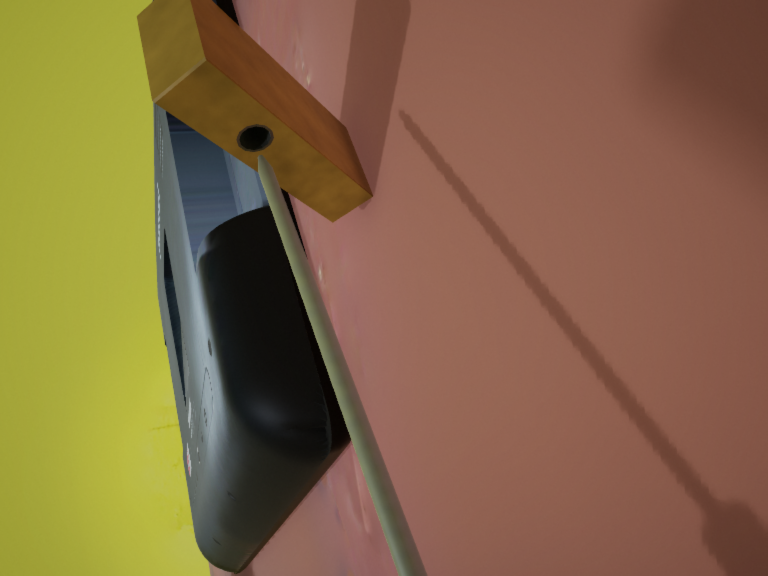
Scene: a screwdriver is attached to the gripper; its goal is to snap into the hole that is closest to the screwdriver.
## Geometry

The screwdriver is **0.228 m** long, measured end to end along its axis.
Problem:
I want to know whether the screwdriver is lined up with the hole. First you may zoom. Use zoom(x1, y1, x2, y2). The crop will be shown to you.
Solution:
zoom(180, 80, 330, 230)
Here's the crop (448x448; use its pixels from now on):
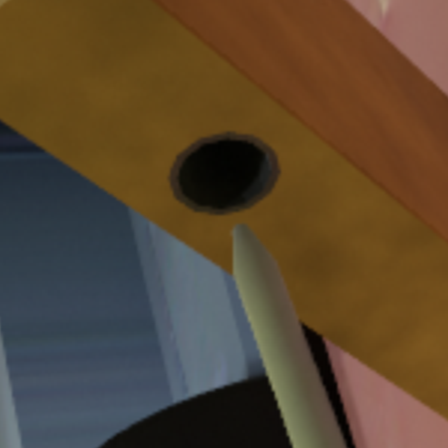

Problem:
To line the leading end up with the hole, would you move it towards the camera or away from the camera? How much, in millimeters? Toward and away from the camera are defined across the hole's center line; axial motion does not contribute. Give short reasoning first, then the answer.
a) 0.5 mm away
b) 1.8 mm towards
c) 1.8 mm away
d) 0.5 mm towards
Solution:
Leading end at x=241, y=230, hole at x=224, y=174
Gap along the axis ≈ 9.1 mm
Pushed straight in, it lands at x=221, y=161
Its miss has a component of 13.3 px towards the camera
Scale that way ≈ 7.6 px/mm
Offset = 13.3 / 7.6 = 1.8 mm
Answer: c

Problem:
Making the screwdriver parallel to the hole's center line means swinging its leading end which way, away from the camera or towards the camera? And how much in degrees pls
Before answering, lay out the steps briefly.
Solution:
If it were straight, the screwdriver would be seen about 47° from end-on
It's seen about 34° from end-on
Its rear end leans 47 - 34 = 13° towards the camera, so its leading end points away from the camera
Answer: 13 degrees towards
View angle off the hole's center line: 45 degrees
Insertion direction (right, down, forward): [-0.31, -0.83, 0.46]
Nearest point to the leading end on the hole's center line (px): x=244, y=242
